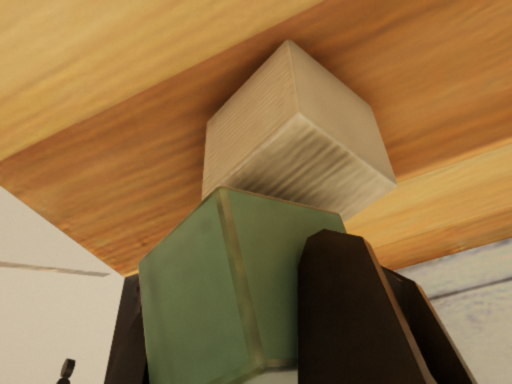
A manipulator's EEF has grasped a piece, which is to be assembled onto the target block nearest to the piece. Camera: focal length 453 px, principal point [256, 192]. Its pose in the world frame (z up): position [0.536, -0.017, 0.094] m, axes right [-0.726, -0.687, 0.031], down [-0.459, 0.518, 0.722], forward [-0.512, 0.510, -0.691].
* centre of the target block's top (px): [299, 196]
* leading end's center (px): [238, 235]
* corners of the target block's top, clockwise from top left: [198, 205], [300, 114], [401, 188], [298, 256]
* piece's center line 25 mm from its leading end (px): [268, 366]
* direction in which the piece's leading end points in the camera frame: [-0.21, -0.83, 0.51]
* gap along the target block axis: 9 mm
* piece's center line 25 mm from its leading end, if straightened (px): [239, 360]
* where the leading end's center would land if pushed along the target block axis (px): [238, 199]
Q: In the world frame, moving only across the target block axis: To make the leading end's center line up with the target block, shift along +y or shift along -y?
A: -y
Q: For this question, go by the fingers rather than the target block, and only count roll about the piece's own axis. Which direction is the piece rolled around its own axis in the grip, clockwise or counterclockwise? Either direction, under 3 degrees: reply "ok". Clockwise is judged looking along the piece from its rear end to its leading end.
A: counterclockwise
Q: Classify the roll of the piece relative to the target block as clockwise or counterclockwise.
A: counterclockwise
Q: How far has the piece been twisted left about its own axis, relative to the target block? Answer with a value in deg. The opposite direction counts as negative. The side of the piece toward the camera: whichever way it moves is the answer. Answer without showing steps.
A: +4
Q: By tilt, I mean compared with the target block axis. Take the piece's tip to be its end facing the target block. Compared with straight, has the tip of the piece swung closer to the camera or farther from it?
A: closer
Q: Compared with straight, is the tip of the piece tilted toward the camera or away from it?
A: The tip is tilted 13° toward the camera.
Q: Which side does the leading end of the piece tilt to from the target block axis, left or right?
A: left
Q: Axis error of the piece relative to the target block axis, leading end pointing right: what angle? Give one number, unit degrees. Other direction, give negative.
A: -10
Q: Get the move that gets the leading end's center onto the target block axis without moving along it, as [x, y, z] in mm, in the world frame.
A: [-8.9, -9.1, 0.0]
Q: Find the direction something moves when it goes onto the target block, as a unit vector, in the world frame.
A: [0.00, 0.00, -1.00]
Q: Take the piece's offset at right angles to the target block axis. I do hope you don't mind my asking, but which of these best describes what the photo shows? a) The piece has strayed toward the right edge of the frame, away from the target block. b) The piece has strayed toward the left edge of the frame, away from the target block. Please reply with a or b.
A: b
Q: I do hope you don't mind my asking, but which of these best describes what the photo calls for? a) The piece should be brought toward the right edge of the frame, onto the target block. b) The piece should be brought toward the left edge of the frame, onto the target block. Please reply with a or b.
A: a
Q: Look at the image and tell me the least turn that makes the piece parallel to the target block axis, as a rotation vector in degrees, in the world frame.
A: [1, 16, 0]
